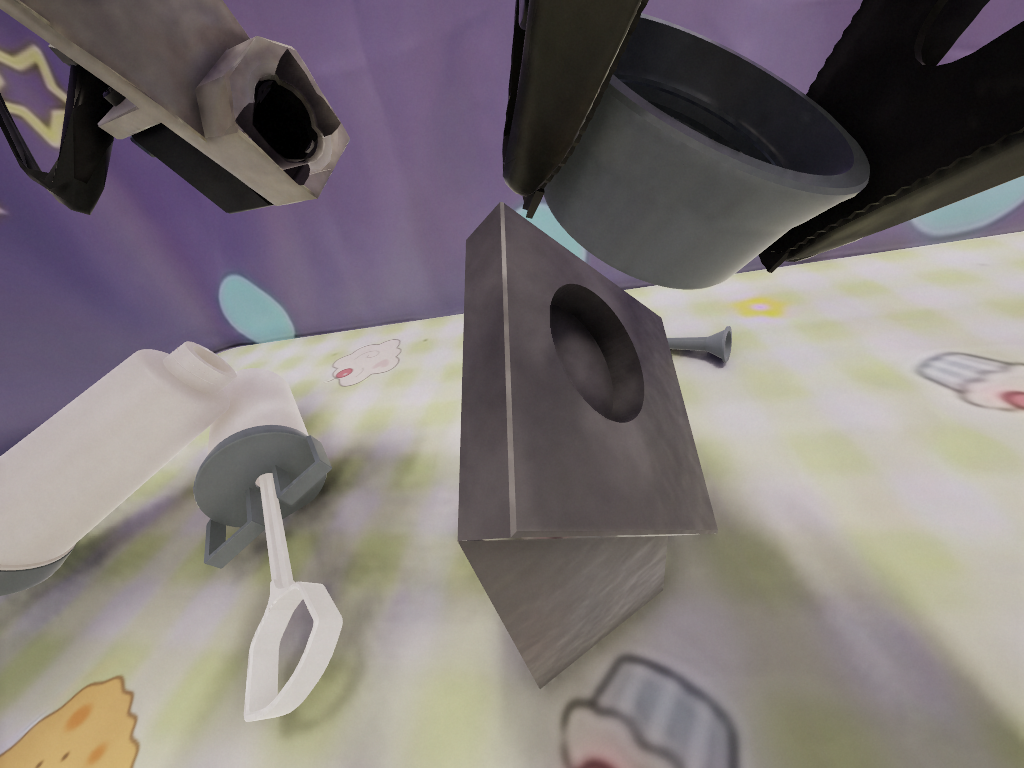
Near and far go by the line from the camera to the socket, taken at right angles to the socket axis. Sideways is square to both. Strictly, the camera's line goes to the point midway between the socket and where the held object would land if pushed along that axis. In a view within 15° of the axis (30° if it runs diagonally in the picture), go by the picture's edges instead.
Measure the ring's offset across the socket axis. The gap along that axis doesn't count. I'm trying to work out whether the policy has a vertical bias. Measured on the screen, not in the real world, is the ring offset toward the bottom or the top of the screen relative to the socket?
Top
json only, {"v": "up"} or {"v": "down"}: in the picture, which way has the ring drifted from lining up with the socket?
{"v": "up"}
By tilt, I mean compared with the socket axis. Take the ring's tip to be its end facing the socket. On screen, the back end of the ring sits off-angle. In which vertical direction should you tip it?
Down
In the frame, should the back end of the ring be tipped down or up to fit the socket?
down
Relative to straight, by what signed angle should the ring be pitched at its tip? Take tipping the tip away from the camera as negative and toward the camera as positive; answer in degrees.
+18°
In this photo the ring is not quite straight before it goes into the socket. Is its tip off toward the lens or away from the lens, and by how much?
Away from the lens, 18°
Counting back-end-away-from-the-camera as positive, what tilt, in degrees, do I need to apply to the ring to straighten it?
18 degrees
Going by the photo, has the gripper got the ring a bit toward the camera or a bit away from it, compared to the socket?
A bit toward the camera, 15.9 mm.
